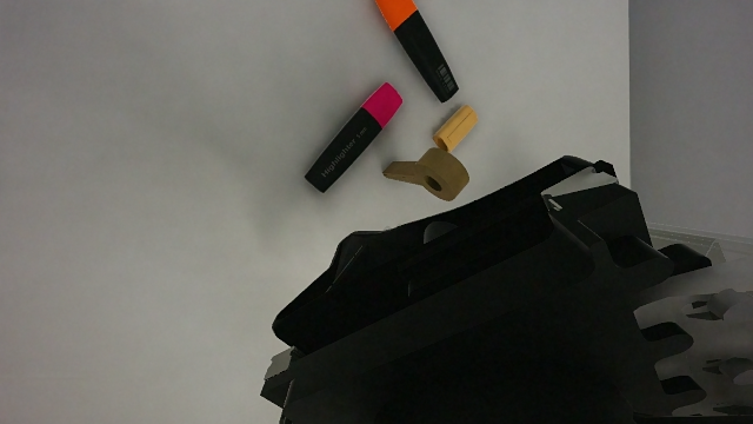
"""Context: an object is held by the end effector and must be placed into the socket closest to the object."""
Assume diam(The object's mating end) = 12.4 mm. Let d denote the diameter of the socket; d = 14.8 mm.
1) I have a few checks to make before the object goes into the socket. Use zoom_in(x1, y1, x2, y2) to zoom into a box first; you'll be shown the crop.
zoom_in(380, 150, 500, 270)
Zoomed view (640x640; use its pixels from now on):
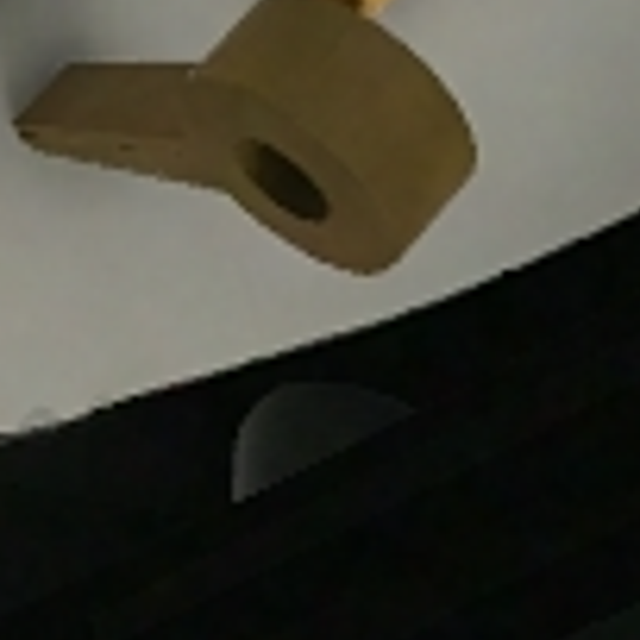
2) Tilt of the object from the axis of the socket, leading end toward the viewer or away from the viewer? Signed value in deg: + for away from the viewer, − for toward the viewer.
6.7
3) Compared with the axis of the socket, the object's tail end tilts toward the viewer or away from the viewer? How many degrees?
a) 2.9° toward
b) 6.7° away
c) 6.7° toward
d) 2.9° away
c
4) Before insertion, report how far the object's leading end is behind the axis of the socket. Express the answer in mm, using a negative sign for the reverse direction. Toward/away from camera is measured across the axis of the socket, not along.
-2
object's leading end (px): [115, 397]
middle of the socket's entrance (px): [280, 180]
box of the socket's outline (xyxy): [233, 137, 329, 223]
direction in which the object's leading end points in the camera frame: [0.68, -0.69, 0.26]
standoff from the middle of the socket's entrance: 34 mm
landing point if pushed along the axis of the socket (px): [299, 190]
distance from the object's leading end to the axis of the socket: 3 mm
